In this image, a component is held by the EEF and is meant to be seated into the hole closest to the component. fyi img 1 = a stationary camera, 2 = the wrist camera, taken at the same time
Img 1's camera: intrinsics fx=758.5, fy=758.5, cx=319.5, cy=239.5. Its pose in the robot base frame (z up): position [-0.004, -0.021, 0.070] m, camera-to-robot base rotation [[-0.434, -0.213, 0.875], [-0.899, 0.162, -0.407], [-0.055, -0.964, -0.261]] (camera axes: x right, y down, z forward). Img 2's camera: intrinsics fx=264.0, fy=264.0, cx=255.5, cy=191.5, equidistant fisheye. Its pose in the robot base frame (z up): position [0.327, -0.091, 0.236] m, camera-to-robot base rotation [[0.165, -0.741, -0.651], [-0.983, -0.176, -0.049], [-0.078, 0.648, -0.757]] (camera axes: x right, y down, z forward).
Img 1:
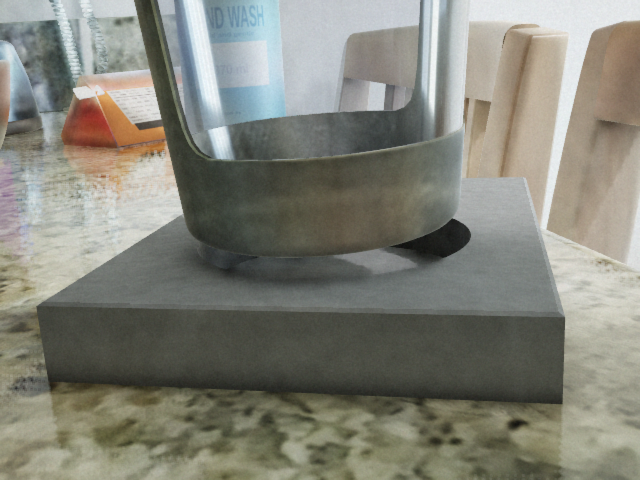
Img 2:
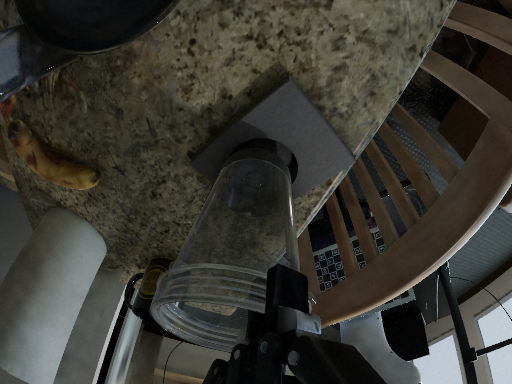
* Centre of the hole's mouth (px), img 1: (333, 235)
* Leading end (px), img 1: (323, 218)
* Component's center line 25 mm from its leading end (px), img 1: (315, 120)
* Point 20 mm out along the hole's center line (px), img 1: (329, 161)
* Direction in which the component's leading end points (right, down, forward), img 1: [0.08, 0.95, 0.29]
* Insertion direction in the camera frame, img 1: [0.06, 0.96, 0.26]
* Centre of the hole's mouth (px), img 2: (262, 169)
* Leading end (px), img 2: (256, 176)
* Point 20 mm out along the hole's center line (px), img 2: (261, 181)
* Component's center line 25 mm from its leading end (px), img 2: (253, 192)
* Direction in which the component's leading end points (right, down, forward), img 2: [0.11, -0.65, 0.75]
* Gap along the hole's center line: 6.5 mm
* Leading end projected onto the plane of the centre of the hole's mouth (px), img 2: (256, 172)
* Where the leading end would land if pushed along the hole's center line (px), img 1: (324, 243)
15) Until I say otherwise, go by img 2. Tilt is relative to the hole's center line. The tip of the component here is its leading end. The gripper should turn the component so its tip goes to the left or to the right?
So the tip goes to the left.
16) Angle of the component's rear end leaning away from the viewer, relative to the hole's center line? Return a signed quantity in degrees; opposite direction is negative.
0.6
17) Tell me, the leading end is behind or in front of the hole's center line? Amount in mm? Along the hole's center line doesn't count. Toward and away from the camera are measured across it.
4.7 mm behind
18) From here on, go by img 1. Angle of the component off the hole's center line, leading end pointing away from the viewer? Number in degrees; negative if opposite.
1.5
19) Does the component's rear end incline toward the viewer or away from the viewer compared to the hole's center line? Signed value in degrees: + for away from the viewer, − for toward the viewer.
-1.5
